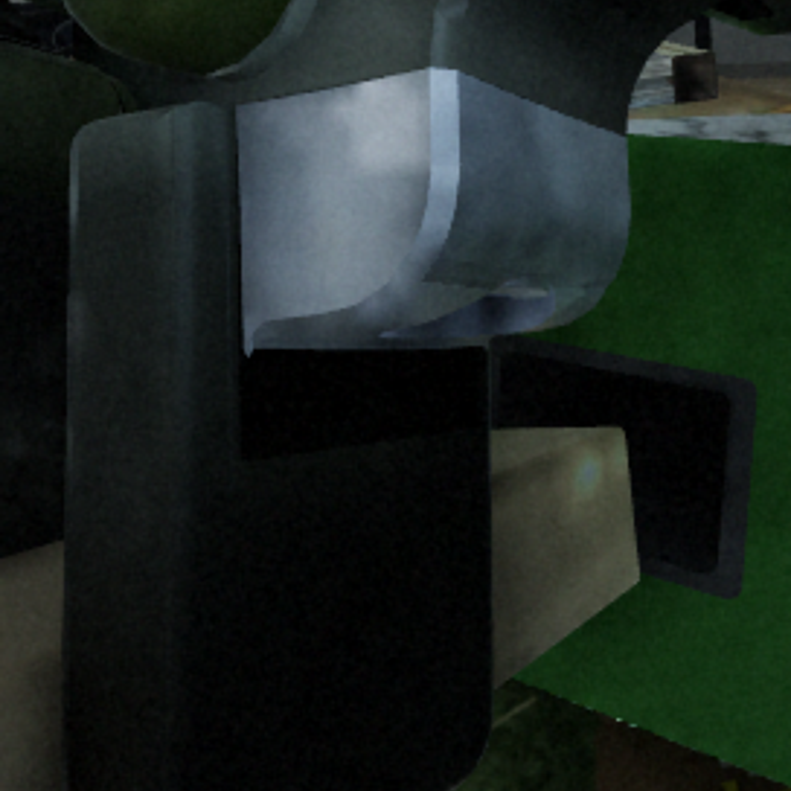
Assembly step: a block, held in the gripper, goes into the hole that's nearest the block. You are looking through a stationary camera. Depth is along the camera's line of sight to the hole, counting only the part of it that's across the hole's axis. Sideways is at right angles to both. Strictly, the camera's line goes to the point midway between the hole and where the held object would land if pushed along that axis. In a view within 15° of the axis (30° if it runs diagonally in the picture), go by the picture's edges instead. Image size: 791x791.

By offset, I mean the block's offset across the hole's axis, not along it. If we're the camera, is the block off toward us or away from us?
away from us
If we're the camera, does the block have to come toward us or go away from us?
toward us
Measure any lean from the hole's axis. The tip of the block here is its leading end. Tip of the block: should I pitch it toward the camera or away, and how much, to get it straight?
Toward, 4°
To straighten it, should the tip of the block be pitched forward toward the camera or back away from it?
The tip should be pitched forward toward the camera.
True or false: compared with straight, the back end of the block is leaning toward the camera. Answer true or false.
true
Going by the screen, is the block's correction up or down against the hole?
The correction is up on the screen.
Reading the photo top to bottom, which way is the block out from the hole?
Toward the bottom
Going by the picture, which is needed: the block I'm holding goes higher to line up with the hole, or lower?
higher
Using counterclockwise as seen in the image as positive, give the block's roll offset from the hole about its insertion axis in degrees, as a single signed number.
12
